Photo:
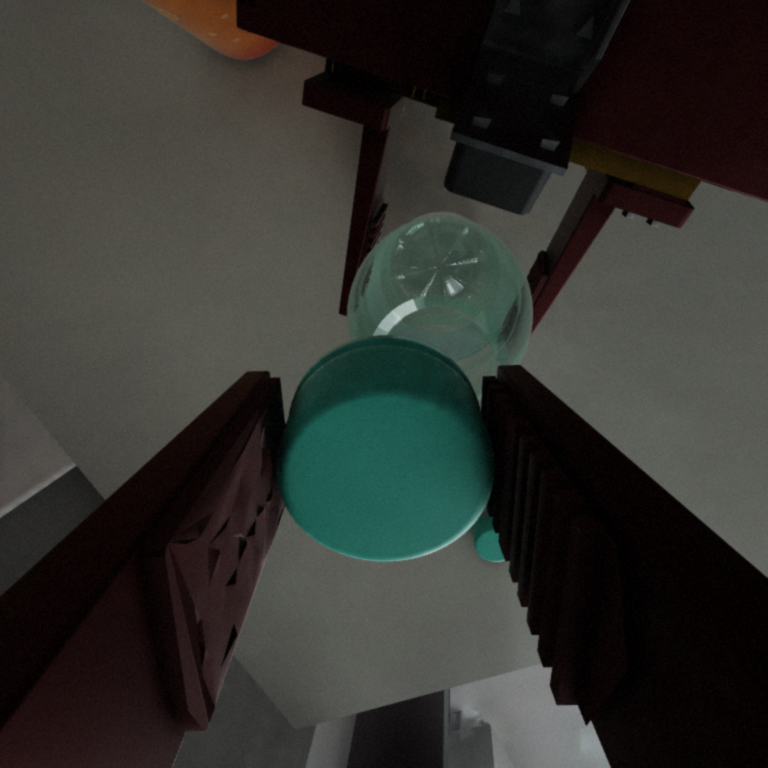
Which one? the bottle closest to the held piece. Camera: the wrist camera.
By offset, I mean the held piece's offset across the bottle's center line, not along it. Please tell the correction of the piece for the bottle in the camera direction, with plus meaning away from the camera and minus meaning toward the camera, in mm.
-1.2 mm
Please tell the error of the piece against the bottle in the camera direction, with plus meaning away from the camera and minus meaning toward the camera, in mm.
+1.2 mm
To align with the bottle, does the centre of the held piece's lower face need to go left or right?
right
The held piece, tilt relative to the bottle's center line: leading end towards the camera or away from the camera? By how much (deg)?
towards, 3°
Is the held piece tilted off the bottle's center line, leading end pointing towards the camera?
yes
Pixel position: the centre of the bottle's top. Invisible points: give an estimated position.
(436, 365)
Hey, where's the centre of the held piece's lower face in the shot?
(384, 423)
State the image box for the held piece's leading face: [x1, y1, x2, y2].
[291, 335, 478, 498]
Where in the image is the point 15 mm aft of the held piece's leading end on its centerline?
(385, 475)
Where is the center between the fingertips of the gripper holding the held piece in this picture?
(385, 430)
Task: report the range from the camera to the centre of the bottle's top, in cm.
11.2 cm
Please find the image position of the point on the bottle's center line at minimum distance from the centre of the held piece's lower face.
(433, 425)
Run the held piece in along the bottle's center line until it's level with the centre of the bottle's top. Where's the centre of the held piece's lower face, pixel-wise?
(400, 365)
